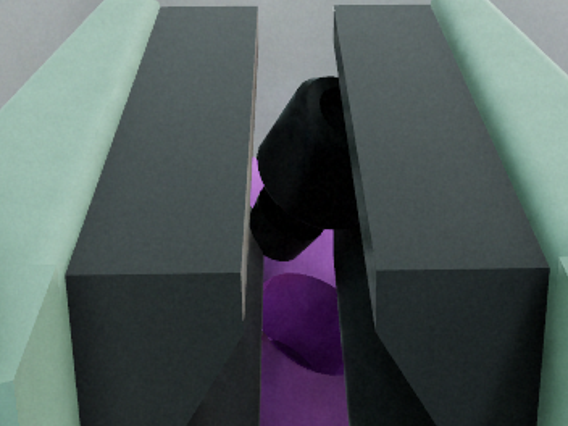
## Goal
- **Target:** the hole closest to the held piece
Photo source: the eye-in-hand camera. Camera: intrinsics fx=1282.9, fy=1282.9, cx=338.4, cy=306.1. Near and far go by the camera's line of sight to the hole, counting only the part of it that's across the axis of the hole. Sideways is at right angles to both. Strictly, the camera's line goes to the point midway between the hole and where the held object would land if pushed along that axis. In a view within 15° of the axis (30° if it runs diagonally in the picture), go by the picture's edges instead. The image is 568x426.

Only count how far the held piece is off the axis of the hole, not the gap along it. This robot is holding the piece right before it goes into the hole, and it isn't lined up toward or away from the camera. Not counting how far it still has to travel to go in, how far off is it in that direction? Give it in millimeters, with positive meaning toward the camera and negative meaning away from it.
-1.5 mm
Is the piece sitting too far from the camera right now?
Yes
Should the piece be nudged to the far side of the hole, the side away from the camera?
No
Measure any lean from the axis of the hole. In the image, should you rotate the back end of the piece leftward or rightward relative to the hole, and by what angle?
Leftward, 2°
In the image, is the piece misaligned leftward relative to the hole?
Yes
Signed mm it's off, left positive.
6.8 mm
